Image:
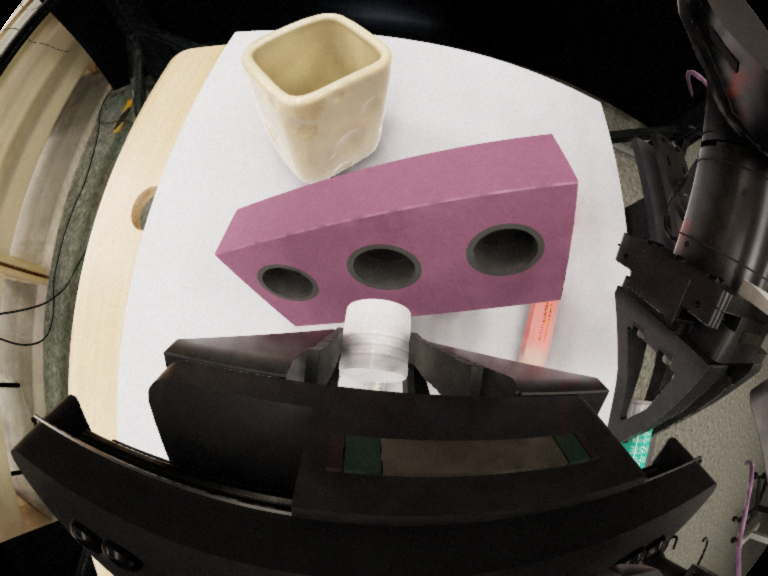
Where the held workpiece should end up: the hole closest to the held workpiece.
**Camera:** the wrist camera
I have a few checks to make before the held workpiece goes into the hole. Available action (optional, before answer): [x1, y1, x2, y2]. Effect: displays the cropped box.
[290, 220, 490, 420]
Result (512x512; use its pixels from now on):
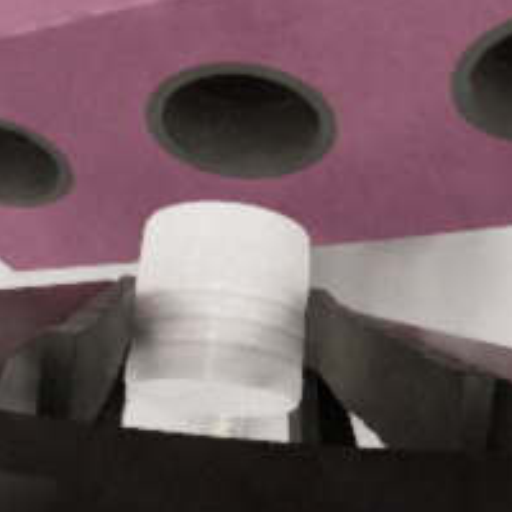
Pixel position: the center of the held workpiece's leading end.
(227, 236)
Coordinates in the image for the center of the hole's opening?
(240, 126)
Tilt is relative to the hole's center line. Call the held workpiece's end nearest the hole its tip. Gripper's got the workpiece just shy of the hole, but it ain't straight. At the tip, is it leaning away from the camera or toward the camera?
Toward
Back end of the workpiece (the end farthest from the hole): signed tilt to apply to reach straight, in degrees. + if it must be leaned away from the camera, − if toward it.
-6°
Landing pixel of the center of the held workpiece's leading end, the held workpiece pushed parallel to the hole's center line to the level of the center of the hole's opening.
(239, 128)
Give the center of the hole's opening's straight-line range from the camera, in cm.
13.4 cm
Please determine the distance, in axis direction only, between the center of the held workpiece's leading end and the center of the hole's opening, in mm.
20 mm
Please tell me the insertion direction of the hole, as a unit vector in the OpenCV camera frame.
[0.09, -0.83, 0.55]
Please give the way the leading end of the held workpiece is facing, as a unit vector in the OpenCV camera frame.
[0.08, -0.88, 0.46]
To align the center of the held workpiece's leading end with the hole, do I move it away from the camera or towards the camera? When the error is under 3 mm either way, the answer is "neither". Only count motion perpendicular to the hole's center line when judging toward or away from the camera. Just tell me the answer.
neither
